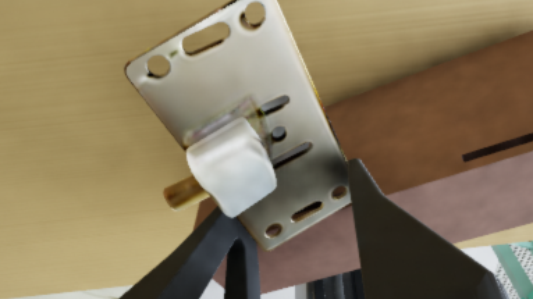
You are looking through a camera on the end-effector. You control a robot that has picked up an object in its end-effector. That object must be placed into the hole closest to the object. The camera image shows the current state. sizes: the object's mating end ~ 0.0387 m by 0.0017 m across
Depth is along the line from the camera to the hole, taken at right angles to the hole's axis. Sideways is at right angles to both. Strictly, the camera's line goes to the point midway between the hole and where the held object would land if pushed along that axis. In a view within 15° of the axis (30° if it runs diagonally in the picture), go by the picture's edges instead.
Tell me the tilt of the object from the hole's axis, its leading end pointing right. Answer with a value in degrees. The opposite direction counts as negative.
-4
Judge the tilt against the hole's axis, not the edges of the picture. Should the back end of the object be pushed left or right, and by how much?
Left, 4°
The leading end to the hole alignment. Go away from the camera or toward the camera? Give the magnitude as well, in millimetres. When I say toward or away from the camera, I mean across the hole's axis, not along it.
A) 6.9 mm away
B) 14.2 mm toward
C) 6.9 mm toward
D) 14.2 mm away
D
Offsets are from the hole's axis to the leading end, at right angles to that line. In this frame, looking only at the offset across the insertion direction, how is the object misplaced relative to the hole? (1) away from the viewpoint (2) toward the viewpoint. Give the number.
2
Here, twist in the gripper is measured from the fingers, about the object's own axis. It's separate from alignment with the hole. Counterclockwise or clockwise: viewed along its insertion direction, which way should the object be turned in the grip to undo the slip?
It should be turned clockwise in the grip.
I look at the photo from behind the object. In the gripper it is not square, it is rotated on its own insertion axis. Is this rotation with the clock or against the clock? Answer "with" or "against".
against
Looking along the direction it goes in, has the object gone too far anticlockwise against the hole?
Yes
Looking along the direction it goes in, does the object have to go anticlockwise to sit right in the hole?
No
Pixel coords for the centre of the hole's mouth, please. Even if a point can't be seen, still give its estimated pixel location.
[303, 208]
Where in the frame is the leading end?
[312, 225]
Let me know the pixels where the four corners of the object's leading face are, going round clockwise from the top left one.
[265, 250], [357, 197], [359, 200], [266, 253]
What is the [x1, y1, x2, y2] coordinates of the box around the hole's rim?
[255, 188, 355, 226]
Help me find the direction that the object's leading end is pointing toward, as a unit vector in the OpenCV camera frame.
[0.30, 0.65, 0.70]
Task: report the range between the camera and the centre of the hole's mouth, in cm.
15.5 cm
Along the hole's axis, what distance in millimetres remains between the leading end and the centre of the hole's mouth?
4.1 mm
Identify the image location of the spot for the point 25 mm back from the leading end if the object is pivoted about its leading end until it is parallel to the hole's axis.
[278, 176]
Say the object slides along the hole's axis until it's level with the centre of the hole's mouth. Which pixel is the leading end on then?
[317, 232]
